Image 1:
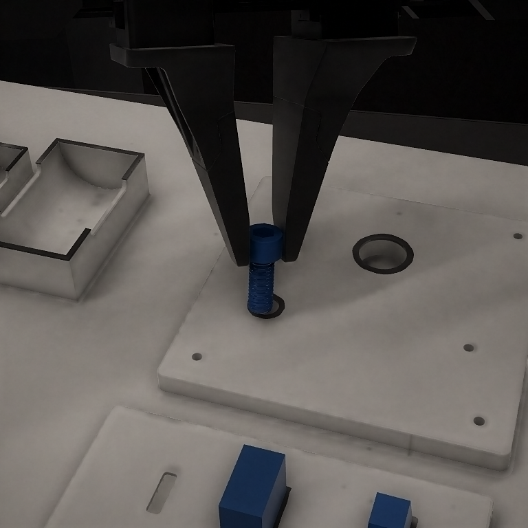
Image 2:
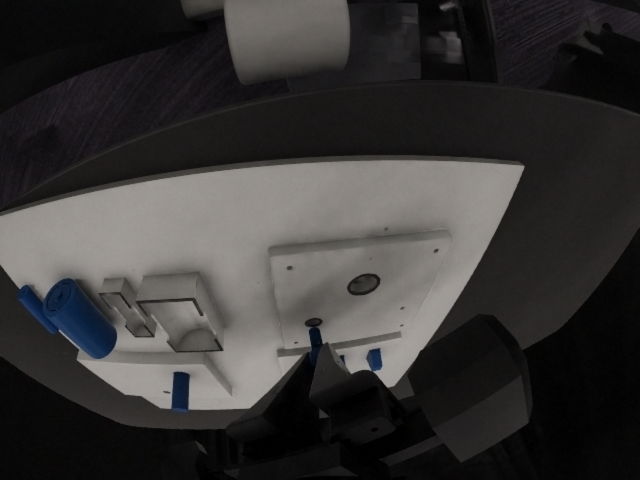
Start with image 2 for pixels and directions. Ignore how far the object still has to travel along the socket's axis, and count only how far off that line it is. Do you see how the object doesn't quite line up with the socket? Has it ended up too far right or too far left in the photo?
It's ended up too far left.
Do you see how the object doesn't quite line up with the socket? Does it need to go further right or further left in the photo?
It needs to go further right.
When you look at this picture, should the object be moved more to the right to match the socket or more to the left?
right
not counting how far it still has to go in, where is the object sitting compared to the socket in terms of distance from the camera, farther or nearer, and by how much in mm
farther, 5.3 mm
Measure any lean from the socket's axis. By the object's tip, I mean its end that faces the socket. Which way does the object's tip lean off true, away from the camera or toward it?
Away
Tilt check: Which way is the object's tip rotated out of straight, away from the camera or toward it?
The tip is rotated 11.8° away from the camera.
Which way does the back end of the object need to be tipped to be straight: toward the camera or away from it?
The back end needs to be tipped away from the camera.
